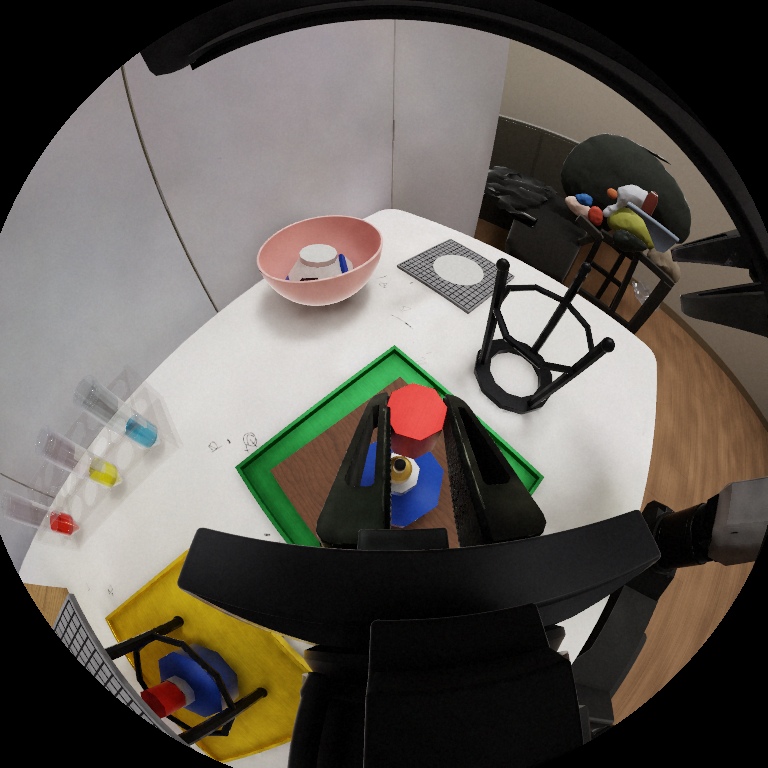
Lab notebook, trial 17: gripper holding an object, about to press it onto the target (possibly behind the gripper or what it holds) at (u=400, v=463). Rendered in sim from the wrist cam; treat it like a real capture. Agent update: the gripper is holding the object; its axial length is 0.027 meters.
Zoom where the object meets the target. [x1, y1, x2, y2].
[360, 400, 460, 500]
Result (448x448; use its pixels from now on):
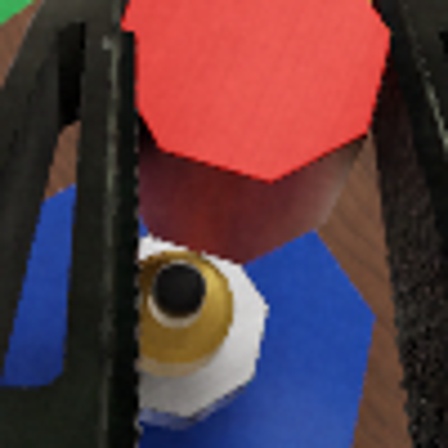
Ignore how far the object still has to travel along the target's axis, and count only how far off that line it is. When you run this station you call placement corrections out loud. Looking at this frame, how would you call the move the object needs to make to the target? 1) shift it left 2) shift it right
1
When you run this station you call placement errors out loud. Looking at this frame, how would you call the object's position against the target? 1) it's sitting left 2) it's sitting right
2
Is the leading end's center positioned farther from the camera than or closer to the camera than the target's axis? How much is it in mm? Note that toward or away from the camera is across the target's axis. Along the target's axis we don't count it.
9 mm farther
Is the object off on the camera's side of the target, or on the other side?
the other side
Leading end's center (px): (229, 152)
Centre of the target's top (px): (180, 285)
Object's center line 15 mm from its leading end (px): (241, 98)
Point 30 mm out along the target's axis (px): (197, 213)
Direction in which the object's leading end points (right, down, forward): [0.01, 0.51, 0.86]
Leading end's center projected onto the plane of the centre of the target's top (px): (209, 226)
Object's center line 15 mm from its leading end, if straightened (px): (243, 98)
